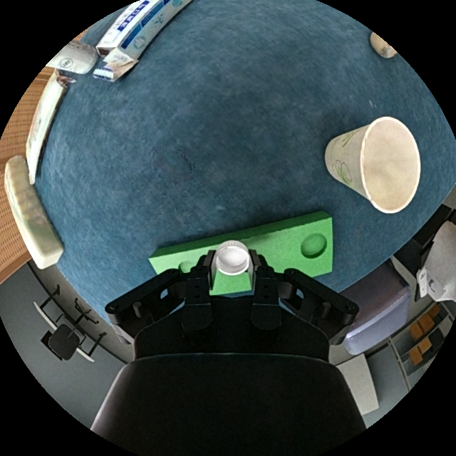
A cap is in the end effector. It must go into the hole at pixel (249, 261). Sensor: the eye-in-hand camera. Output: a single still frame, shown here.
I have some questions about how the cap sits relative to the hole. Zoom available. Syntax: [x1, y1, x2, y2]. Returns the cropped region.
[150, 200, 270, 320]
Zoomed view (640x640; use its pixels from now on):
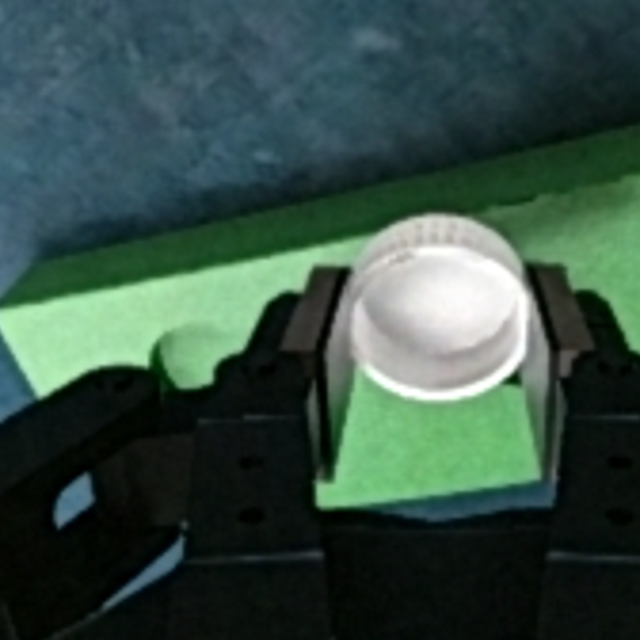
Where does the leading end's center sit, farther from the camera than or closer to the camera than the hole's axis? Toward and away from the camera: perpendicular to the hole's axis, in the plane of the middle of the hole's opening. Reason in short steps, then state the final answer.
Leading end at (438, 285), hole at (528, 326)
Gap along the axis ≈ 20.1 mm
Pushed straight in, it lands at (448, 231)
Its miss has a component of 87.3 px closer to the camera
Scale that way ≈ 4.09 px/mm
Offset = 87.3 / 4.09 = 21.3 mm
=> closer
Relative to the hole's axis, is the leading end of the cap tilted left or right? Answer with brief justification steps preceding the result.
Leading end at (438, 285)
10 mm back along its center line: (438, 317)
If it were straight, that would be at (432, 316)
The difference has a component of 5.8 px right
At about 5.79 px/mm, that's 5.8 / 5.79 = 1.0 mm
Its rear end leans asin(1.0 / 10) = 6° that way, so its leading end points left
=> left
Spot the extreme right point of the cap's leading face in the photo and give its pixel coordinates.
(522, 288)
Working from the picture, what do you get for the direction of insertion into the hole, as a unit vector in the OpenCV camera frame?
[0.12, -0.40, 0.91]
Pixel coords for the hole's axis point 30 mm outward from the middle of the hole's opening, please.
(526, 418)
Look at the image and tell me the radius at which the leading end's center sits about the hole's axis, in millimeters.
28.3
